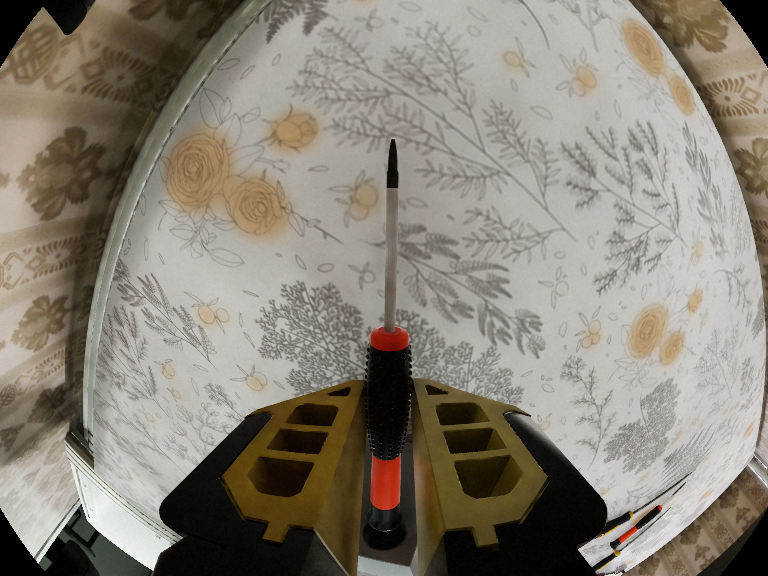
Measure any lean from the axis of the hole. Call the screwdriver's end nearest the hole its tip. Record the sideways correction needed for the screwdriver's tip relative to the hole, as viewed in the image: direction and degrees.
Right, 10°
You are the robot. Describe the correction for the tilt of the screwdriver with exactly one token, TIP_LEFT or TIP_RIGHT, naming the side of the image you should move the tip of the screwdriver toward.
TIP_RIGHT
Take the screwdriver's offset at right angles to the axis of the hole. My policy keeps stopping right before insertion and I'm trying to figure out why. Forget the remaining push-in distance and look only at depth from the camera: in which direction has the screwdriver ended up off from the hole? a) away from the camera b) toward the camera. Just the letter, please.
a
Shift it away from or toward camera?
Toward
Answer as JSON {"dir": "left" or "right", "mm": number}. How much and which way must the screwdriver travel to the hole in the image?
{"dir": "left", "mm": 2.4}
